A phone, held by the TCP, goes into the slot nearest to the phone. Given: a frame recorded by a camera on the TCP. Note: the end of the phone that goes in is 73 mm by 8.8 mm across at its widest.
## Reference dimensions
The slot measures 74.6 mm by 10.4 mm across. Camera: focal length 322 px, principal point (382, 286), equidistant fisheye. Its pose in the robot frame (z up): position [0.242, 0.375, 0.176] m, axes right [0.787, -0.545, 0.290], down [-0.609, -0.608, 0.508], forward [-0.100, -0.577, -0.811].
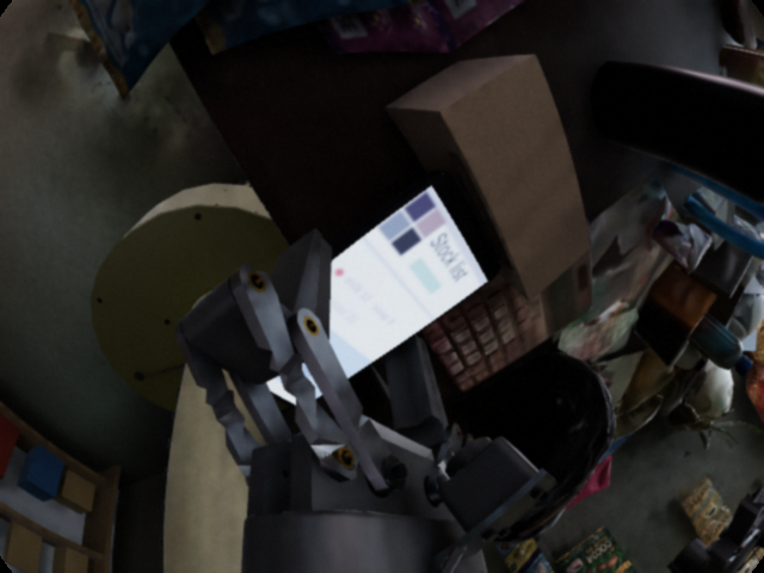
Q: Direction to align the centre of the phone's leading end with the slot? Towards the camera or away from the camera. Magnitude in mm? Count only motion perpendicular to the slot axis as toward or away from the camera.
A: 8.2 mm towards

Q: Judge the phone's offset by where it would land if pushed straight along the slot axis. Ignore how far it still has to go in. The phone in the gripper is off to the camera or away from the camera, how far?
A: Away from the camera, 8.2 mm.

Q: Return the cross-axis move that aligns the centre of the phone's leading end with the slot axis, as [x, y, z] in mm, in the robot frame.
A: [0.0, 4.6, 6.8]

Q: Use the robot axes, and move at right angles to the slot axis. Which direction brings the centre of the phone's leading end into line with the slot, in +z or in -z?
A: +z

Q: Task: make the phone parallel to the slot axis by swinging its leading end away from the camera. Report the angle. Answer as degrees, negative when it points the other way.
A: 3

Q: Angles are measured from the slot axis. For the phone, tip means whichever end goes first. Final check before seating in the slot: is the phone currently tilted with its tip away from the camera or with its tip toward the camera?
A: It is tilted with its tip 3° toward the camera.

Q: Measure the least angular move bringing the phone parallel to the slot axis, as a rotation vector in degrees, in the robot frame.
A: [0, 3, -1]

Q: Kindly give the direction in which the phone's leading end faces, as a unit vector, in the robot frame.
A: [1.00, 0.01, 0.06]

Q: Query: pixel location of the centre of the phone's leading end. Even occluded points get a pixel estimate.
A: (478, 221)

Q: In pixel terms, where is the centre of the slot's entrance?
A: (485, 216)

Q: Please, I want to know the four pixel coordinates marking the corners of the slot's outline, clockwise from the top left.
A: (445, 149), (458, 154), (514, 271), (503, 262)

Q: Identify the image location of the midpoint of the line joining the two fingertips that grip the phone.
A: (360, 291)

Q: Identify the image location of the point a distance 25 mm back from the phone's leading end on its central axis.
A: (438, 250)

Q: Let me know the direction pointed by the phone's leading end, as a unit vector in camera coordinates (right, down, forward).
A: [0.80, -0.59, -0.16]

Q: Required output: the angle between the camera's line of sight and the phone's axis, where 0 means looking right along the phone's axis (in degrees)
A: 78

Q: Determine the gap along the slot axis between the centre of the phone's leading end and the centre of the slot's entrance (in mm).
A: 2.1

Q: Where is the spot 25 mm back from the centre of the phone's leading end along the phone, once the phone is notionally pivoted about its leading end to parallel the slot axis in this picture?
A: (439, 251)

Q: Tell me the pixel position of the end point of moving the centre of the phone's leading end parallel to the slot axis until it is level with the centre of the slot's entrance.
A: (481, 218)
